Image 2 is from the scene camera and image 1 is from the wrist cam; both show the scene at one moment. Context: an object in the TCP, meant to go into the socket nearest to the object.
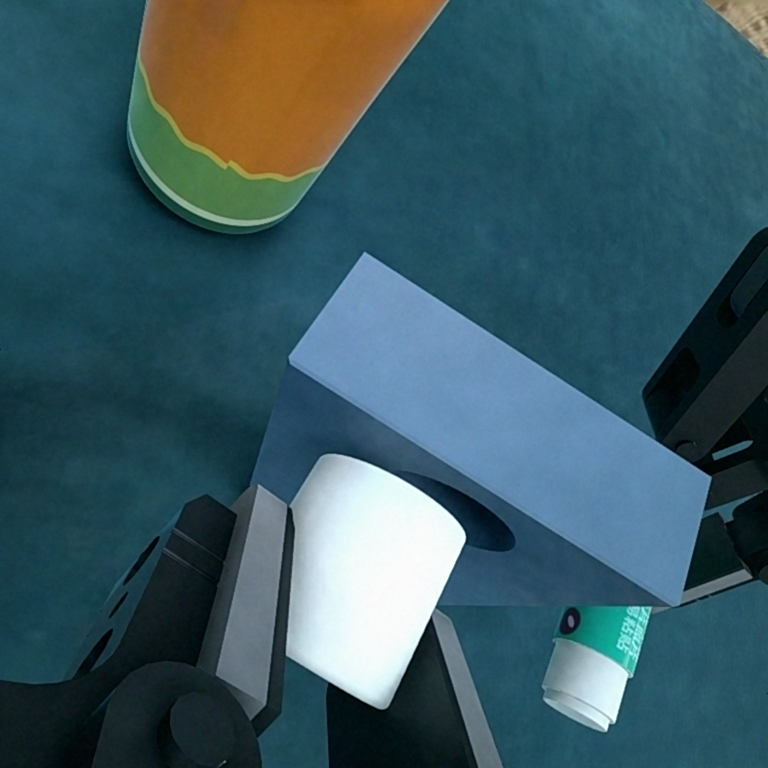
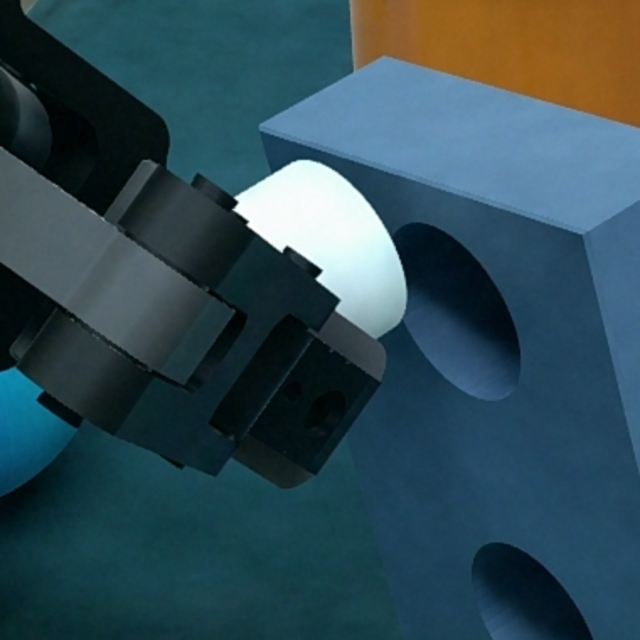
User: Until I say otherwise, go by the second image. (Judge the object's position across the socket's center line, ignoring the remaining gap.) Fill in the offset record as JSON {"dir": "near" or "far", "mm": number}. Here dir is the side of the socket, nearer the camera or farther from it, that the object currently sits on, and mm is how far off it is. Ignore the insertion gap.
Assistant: {"dir": "far", "mm": 4.4}
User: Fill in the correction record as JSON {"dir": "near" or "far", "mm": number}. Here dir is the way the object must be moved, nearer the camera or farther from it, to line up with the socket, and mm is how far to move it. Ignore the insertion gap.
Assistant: {"dir": "near", "mm": 4.4}
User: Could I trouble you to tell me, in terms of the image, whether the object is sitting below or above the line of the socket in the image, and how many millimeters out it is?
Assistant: Above, 14.7 mm
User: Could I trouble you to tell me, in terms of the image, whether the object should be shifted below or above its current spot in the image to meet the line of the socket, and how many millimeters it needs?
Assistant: Below, 14.7 mm
